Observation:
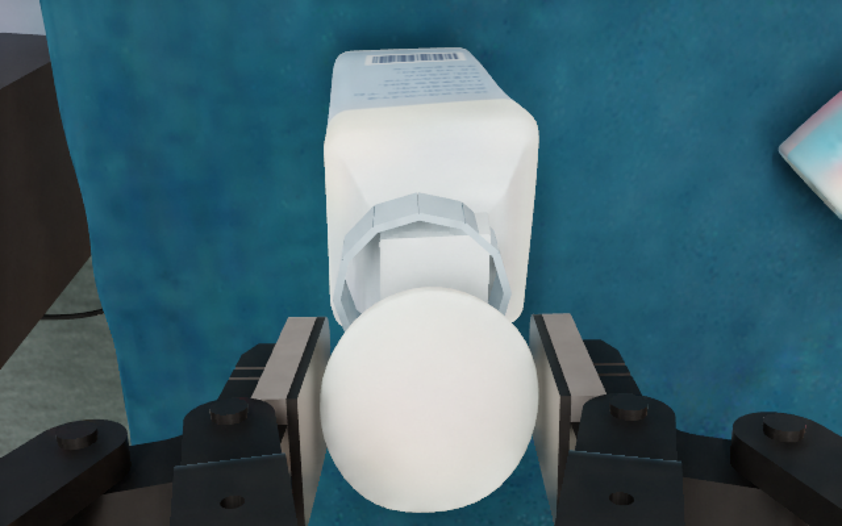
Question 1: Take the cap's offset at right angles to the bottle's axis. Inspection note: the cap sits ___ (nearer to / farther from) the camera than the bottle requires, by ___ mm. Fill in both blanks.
Farther from, 13.6 mm
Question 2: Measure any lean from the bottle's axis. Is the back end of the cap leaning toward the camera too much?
Yes
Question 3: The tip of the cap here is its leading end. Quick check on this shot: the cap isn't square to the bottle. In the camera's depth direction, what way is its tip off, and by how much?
Away from the camera, 22°
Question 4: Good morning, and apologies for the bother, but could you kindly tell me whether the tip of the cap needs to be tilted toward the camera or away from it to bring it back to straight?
Toward
